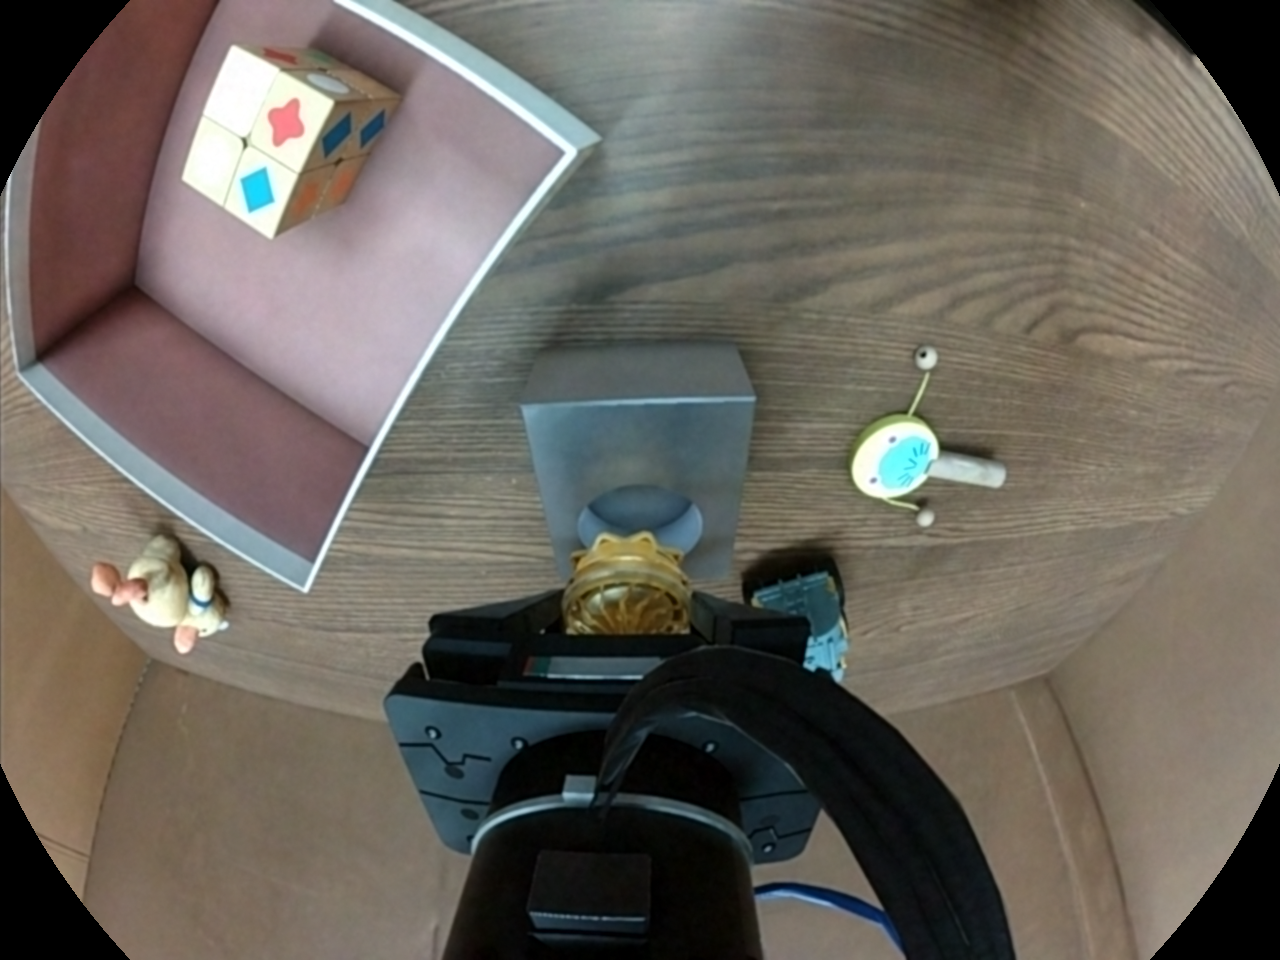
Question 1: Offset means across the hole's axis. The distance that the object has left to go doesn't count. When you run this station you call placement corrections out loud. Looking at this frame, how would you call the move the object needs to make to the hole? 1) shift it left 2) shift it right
2
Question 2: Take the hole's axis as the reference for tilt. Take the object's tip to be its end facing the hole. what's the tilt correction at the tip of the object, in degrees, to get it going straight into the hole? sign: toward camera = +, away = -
+5°
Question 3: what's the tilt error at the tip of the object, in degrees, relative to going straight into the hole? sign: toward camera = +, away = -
-5°
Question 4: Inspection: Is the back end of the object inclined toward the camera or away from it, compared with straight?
The back end is inclined 5° toward the camera.
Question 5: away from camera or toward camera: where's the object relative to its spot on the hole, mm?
away from camera, 9.7 mm
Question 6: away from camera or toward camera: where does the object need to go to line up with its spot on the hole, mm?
toward camera, 9.7 mm
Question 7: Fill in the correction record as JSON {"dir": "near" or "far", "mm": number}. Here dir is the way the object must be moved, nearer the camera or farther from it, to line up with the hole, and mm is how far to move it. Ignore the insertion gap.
{"dir": "near", "mm": 9.7}
